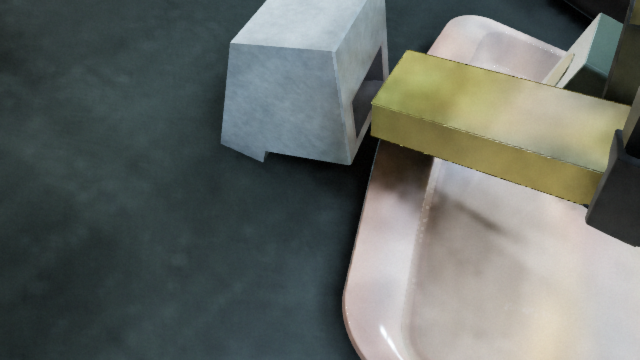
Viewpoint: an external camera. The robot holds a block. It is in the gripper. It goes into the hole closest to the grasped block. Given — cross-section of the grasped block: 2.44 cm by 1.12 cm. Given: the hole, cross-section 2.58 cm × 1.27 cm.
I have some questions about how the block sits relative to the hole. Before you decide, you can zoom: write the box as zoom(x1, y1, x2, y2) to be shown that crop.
zoom(280, 0, 640, 360)
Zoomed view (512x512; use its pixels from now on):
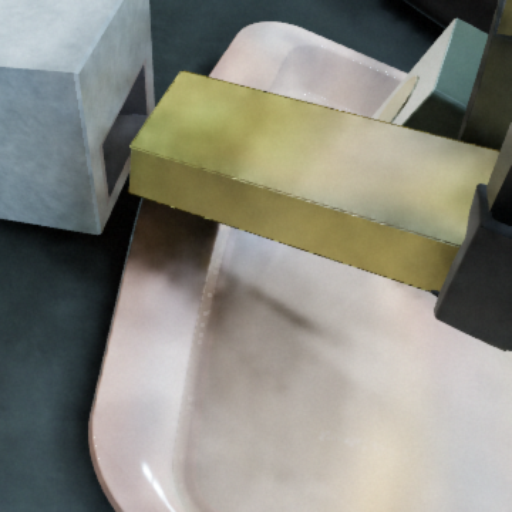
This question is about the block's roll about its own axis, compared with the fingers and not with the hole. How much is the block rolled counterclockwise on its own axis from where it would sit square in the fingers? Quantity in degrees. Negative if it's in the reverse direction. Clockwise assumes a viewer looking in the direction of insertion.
0.9
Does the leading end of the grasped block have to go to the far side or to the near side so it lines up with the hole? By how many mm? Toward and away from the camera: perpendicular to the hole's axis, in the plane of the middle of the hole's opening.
2.2 mm to the far side
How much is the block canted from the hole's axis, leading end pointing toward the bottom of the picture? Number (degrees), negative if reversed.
-9.5
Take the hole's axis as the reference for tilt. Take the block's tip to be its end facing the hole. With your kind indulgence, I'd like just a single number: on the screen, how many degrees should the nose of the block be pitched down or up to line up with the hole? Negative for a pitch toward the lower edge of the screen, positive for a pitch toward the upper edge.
-9.5°
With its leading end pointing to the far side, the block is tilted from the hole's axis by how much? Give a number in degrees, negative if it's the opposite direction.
1.4
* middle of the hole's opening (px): (126, 129)
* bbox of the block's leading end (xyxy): [126, 68, 181, 193]
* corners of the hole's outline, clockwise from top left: (144, 63), (147, 116), (109, 198), (102, 145)
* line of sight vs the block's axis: 74.9 deg
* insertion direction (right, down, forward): [-0.92, -0.17, 0.35]
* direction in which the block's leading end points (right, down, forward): [-0.88, -0.33, 0.33]
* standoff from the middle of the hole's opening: 5.8 mm
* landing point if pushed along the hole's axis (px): (124, 126)
